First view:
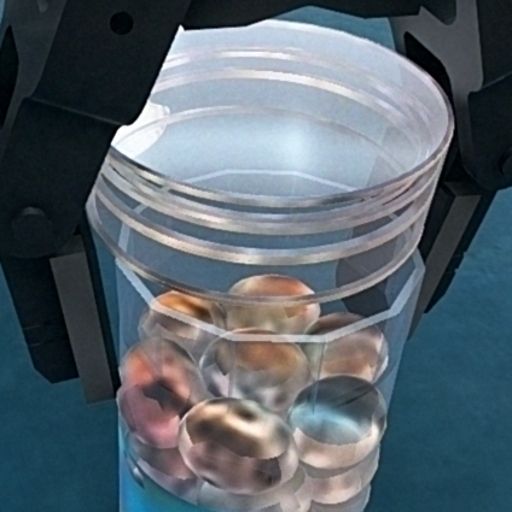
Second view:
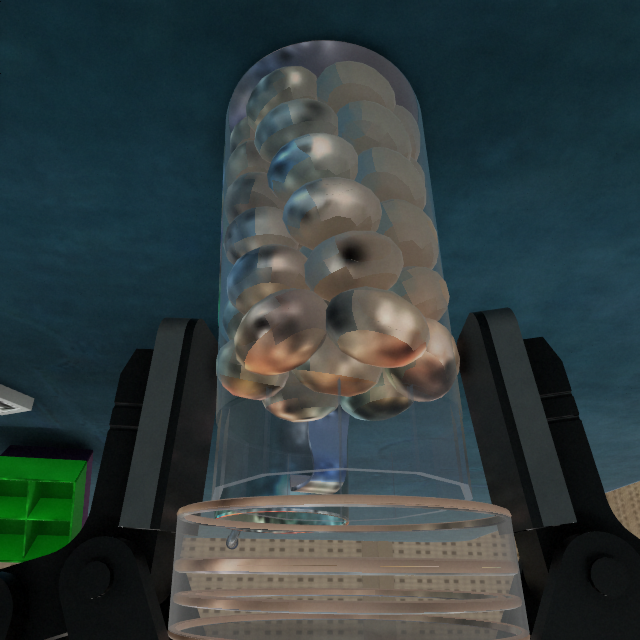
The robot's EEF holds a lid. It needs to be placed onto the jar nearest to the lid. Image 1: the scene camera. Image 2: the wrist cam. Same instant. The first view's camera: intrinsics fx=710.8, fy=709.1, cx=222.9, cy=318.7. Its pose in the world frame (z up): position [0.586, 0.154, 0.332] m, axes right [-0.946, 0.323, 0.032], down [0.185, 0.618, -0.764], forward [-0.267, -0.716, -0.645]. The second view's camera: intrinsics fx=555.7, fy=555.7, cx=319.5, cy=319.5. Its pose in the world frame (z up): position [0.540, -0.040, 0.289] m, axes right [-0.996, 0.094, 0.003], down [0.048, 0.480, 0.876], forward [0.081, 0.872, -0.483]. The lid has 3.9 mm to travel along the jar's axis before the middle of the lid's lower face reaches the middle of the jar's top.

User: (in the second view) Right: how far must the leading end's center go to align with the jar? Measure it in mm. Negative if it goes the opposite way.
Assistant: 0
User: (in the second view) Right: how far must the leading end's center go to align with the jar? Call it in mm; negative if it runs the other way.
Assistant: 0
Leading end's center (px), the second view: [342, 513]
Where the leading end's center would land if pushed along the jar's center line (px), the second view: [341, 490]
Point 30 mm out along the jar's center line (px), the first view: [285, 53]
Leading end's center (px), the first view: [254, 194]
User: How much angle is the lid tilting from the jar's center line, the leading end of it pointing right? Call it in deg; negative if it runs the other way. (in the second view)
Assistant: 1
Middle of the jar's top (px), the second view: [341, 500]
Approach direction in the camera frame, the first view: [-0.03, 0.76, 0.64]
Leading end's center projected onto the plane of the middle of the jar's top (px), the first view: [253, 214]
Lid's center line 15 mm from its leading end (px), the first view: [262, 110]
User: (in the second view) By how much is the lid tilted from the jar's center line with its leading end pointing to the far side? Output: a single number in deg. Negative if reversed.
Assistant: -5
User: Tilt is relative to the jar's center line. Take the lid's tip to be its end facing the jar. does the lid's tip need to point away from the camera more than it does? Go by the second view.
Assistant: yes
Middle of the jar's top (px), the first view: [269, 242]
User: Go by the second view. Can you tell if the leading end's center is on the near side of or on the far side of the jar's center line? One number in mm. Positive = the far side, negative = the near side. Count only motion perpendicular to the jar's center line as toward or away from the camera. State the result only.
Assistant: -9
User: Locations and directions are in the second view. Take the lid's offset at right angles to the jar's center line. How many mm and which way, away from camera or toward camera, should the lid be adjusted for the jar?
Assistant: 9 mm away from the camera.
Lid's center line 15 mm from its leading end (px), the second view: [343, 612]
